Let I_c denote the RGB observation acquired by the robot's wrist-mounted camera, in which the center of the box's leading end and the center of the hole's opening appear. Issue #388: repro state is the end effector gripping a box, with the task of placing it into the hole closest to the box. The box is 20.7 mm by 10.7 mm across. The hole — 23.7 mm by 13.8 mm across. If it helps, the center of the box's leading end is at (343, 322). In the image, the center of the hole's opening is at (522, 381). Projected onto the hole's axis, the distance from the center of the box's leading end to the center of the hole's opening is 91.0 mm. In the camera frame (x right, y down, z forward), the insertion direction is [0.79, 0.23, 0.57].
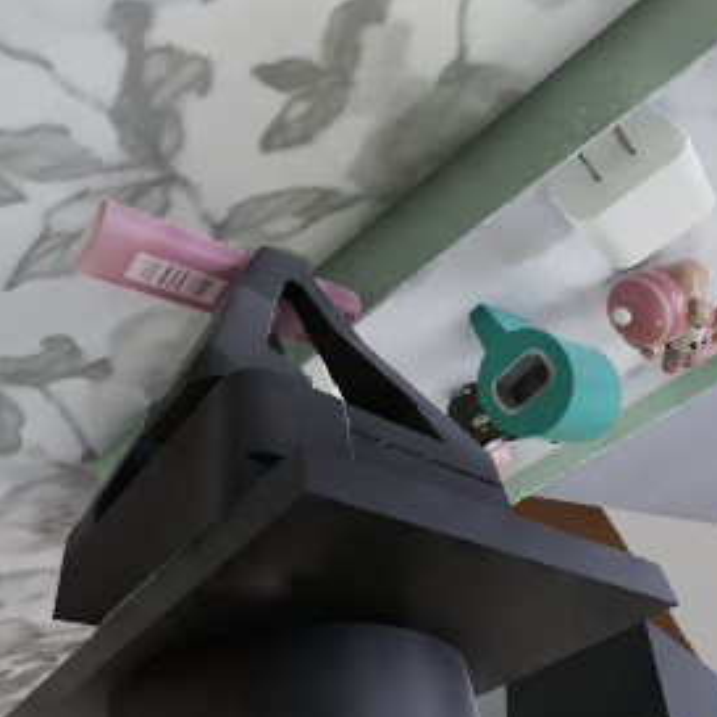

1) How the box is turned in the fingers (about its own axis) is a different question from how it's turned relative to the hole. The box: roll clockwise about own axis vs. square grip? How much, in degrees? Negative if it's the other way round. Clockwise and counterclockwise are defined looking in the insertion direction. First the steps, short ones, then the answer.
Across its leading end, its midline runs from (324, 341) to (362, 302)
Square in the fingers, that would run from (324, 341) to (362, 302)
So it's rolled about 0°
=> 0
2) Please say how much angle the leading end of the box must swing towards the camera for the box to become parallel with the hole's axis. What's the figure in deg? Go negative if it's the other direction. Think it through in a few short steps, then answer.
If it were straight, the box would be seen about 50° from end-on
It's seen about 54° from end-on
Its rear end leans 54 - 50 = 4° farther from the camera, so its leading end points closer to the camera
=> -4
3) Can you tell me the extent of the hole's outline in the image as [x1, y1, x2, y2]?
[496, 353, 550, 409]
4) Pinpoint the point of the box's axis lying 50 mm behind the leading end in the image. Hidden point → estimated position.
(196, 272)
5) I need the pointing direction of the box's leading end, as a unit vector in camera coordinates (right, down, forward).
[0.81, 0.31, 0.49]
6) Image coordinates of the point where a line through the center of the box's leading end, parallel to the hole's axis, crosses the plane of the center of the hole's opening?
(518, 364)
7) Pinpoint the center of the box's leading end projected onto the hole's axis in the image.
(345, 343)
